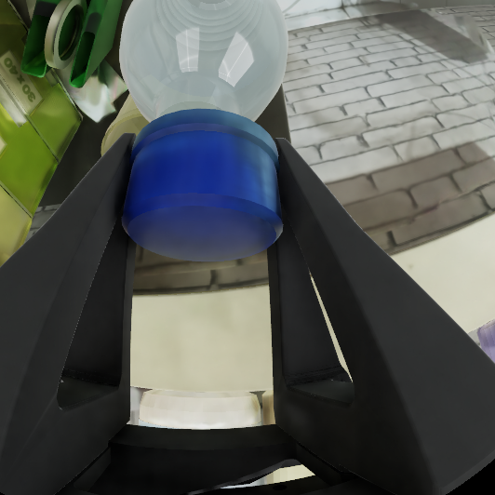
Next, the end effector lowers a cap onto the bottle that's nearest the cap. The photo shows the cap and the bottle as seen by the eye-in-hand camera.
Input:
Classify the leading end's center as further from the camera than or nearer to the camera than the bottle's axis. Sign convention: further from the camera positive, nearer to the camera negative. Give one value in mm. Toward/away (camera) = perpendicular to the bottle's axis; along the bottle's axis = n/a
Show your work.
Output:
Leading end at (204, 162), bottle at (195, 137)
Gap along the axis ≈ 17.4 mm
Pushed straight on, it lands at (206, 119)
Its miss has a component of 18.2 px nearer to the camera
Scale that way ≈ 2.65 px/mm
Offset = 18.2 / 2.65 = 6.9 mm
=> -6.9

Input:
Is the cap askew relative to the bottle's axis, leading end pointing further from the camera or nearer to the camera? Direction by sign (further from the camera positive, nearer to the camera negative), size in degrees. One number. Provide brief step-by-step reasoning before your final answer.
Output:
Leading end at (204, 162)
20 mm back along its center line: (201, 240)
If it were straight, that would be at (202, 234)
The difference has a component of 6.9 px further from the camera
At about 2.44 px/mm, that's 6.9 / 2.44 = 2.8 mm
Its back end leans asin(2.8 / 20) = 8° that way, so its leading end points nearer to the camera
=> -8

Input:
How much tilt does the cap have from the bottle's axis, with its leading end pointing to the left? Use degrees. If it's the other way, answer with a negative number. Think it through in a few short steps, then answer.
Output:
Leading end at (204, 162)
20 mm back along its center line: (201, 240)
If it were straight, that would be at (202, 234)
The difference has a component of 0.2 px to the left
At about 4.98 px/mm, that's 0.2 / 4.98 = 0.0 mm
Its back end leans asin(0.0 / 20) = 0° that way
=> 0

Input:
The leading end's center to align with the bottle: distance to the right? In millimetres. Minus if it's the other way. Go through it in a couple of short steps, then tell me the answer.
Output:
Leading end at (204, 162), bottle at (195, 137)
Gap along the axis ≈ 17.4 mm
Pushed straight on, it lands at (206, 119)
Its miss has a component of 10.3 px to the right
Scale that way ≈ 3.38 px/mm
Offset = 10.3 / 3.38 = 3.0 mm
=> -3.0
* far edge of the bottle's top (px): (193, 167)
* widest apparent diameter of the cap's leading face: 145 px
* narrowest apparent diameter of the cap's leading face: 90 px
